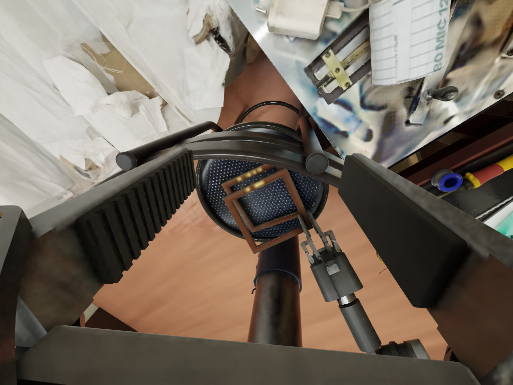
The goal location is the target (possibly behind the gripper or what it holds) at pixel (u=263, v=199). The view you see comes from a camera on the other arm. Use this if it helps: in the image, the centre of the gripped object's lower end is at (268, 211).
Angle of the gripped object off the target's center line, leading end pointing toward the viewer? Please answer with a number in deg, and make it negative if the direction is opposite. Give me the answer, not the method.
-13
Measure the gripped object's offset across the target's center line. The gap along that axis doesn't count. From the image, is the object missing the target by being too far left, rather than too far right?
No
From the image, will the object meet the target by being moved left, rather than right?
Yes
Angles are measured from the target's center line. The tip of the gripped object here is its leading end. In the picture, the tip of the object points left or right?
left
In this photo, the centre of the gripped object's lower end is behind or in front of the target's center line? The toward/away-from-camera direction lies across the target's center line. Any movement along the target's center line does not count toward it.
Behind
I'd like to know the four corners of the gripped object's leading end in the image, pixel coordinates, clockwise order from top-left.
(223, 196), (285, 166), (311, 225), (253, 251)
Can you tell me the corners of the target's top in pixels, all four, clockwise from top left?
(220, 184), (278, 157), (306, 214), (251, 233)
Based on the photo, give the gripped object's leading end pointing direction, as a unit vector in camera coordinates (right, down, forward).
[-0.03, -0.27, 0.96]
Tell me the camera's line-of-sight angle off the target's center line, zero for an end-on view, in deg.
30 degrees
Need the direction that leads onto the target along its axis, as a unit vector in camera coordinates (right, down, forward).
[0.14, -0.46, 0.88]
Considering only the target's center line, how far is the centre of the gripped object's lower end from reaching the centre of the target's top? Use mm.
Can't tell exactly at this size: roughly 23 to 79 mm. A closer look would help.
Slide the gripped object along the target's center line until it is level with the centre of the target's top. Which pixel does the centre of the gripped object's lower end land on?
(269, 204)
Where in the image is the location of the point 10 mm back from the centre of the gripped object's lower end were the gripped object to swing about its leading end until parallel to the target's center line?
(268, 213)
